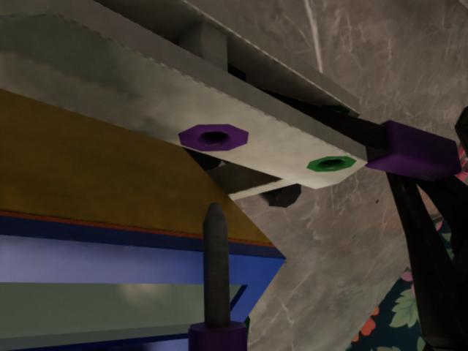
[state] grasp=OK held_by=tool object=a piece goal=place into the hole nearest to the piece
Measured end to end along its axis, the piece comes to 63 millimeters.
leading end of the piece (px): (214, 202)
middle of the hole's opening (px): (213, 138)
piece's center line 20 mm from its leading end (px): (216, 288)
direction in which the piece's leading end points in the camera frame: [-0.03, -0.98, 0.17]
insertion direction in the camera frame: [-0.03, -0.95, 0.30]
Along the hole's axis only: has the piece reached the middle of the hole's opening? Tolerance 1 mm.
no
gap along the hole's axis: 16.0 mm
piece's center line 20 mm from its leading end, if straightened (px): (216, 289)
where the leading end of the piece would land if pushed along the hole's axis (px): (213, 141)
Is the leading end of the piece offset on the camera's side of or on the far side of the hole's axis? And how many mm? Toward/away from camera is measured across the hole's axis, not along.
1.8 mm to the far side
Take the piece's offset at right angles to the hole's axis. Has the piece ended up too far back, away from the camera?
Yes
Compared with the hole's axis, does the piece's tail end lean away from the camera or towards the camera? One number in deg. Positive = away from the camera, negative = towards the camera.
8
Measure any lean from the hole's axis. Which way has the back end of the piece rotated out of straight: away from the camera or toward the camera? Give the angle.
Away from the camera, 8°
